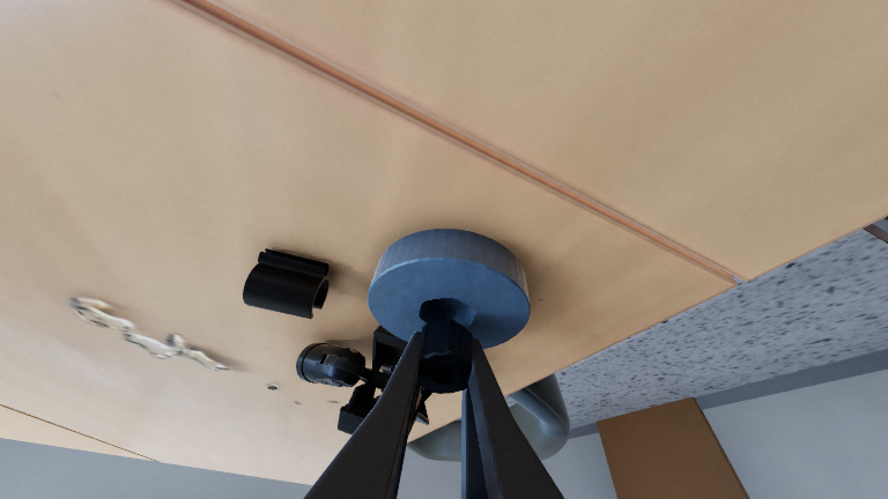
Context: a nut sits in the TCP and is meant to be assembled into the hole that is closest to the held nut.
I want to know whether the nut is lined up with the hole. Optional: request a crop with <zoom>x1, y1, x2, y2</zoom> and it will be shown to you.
<zoom>380, 280, 520, 420</zoom>
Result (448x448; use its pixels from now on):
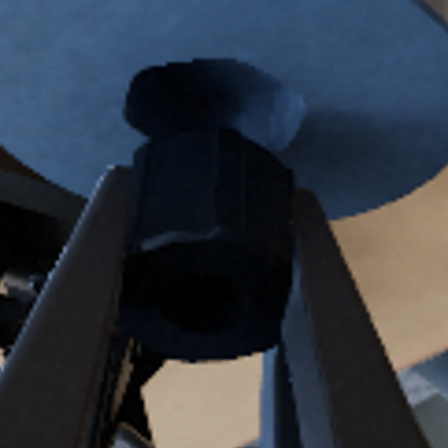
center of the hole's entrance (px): (213, 112)
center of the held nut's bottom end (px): (208, 187)
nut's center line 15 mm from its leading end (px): (203, 297)
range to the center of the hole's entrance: 10.7 cm
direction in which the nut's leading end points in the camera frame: [0.04, -0.48, 0.88]
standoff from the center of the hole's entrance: 7.5 mm
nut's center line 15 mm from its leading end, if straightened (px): (196, 316)
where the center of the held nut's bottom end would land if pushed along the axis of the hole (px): (213, 132)
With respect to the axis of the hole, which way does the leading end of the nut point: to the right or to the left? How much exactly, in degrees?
left, 2°
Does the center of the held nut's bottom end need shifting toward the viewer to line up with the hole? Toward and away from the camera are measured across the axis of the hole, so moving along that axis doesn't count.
yes
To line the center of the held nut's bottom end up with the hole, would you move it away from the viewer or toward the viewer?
toward
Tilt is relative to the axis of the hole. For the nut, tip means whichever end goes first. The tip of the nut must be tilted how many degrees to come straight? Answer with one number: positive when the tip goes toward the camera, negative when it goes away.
+16°
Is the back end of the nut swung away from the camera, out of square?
No
